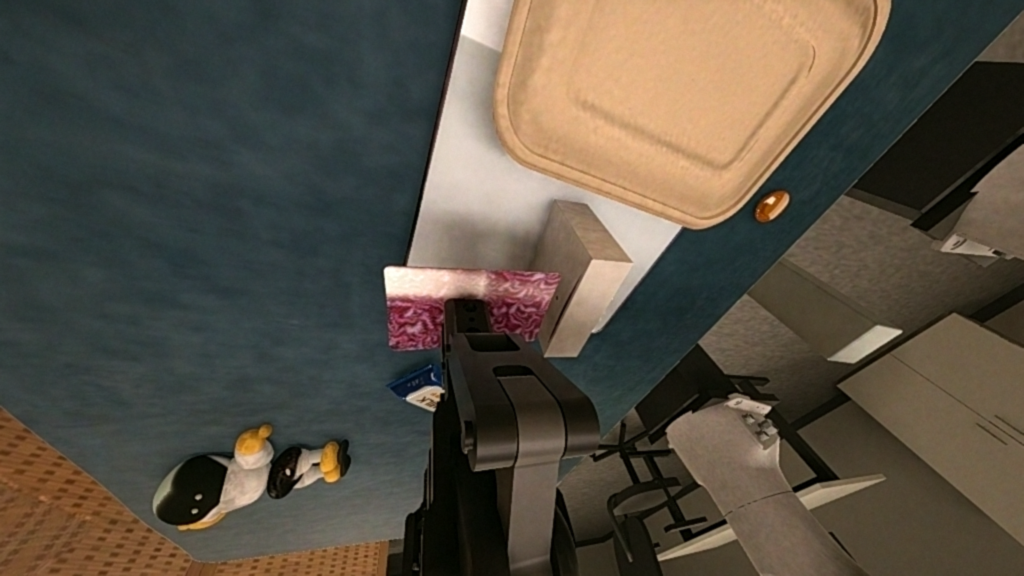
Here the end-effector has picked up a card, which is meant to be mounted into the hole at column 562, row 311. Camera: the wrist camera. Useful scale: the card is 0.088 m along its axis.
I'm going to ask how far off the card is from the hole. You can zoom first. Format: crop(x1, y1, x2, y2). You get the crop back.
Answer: crop(310, 110, 710, 510)
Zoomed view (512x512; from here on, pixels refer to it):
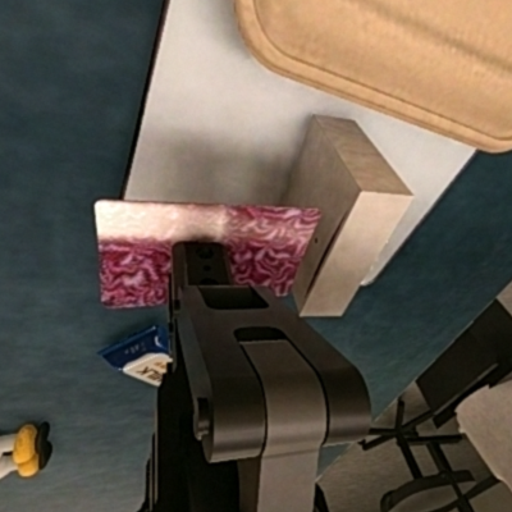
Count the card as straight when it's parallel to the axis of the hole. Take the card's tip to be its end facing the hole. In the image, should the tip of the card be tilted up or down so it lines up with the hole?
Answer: down
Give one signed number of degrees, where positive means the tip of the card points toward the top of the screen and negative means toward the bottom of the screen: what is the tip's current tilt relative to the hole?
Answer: 2
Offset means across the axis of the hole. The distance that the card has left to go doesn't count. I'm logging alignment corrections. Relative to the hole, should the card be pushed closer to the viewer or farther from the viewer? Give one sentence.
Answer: It should be pushed farther from the viewer.
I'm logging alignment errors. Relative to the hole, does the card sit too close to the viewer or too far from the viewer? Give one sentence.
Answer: It sits too close to the viewer.
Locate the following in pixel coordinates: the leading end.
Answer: [303, 255]
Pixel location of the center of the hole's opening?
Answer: [323, 257]
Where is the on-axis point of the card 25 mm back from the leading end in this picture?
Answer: [251, 256]
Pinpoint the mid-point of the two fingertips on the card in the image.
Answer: [197, 275]
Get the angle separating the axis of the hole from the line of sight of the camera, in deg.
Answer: 63 degrees
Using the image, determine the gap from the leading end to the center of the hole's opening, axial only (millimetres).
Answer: 20 mm
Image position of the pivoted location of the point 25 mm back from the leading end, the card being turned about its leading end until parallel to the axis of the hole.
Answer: [251, 253]
